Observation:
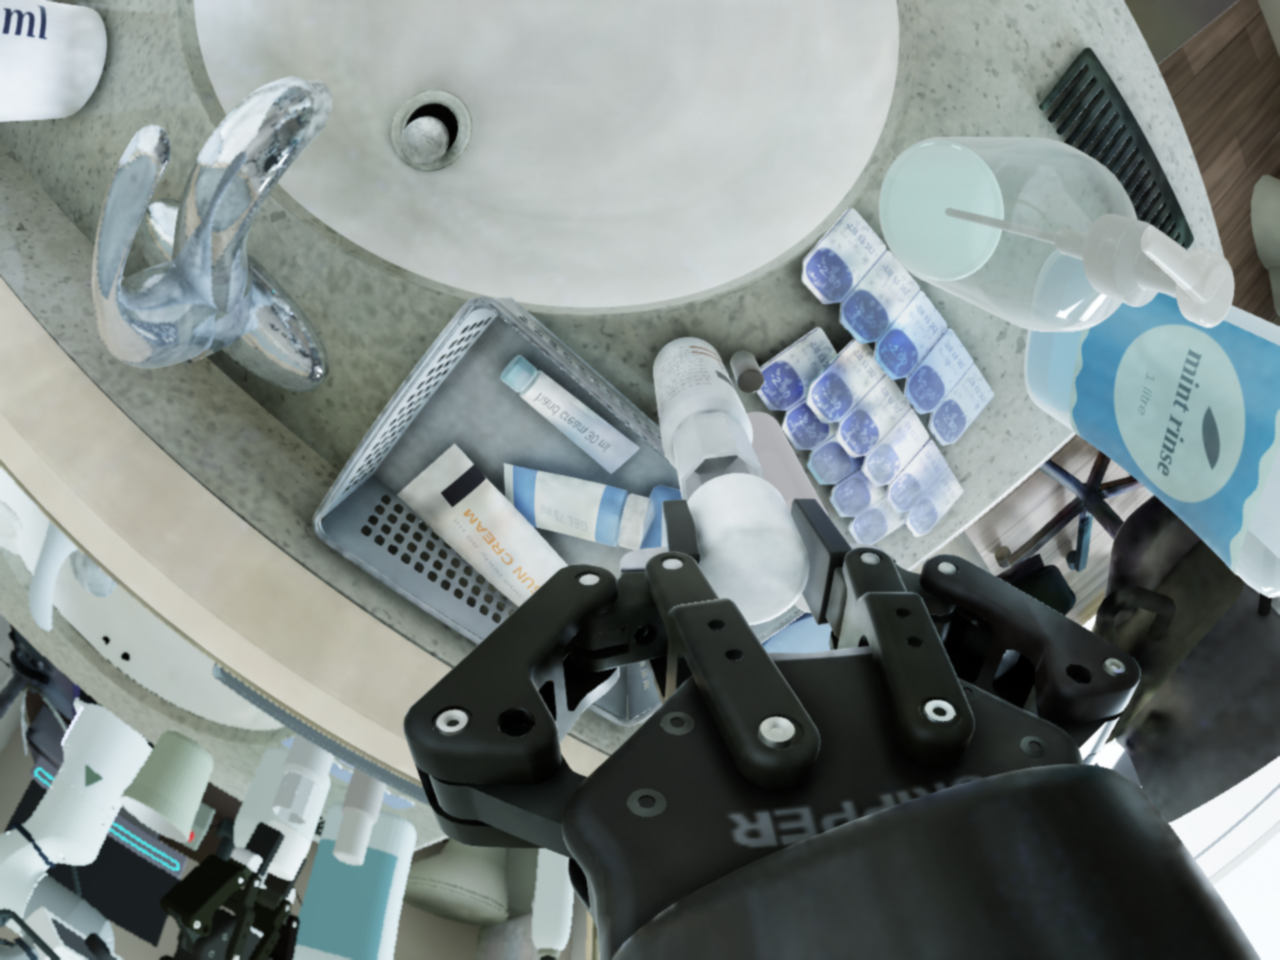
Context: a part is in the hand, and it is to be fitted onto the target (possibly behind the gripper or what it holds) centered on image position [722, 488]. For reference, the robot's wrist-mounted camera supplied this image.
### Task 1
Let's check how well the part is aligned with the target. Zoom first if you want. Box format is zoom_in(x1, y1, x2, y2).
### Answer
zoom_in(610, 430, 850, 670)
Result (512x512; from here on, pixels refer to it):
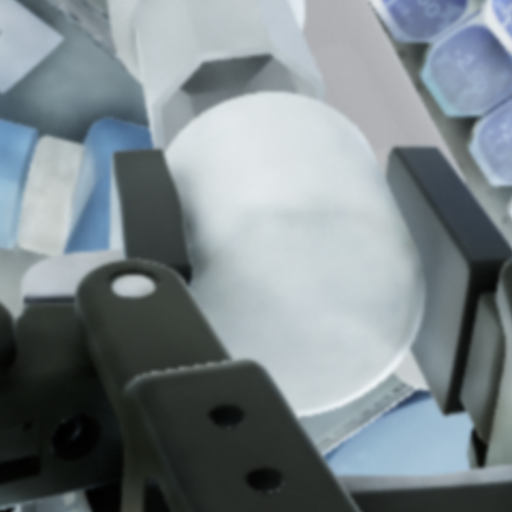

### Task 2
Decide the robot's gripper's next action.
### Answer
Swing the part's back end 8° away from the viewer, pivoting on its leading end. Shift the part 5 mm toward the viewer. Then guide it straight on.

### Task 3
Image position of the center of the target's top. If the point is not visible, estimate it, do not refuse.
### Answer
(240, 125)

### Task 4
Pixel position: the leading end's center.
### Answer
(264, 194)

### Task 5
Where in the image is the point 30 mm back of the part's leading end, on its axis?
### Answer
(297, 299)

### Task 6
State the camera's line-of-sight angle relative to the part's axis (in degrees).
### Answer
28°

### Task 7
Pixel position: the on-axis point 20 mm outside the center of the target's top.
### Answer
(262, 198)

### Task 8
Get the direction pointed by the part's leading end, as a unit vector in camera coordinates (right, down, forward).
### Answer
[0.00, -0.38, 0.93]

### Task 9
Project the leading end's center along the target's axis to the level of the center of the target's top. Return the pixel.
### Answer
(251, 150)

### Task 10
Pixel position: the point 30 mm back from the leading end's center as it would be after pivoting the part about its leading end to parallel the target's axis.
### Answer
(302, 324)

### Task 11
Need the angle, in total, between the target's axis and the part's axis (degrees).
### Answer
8°
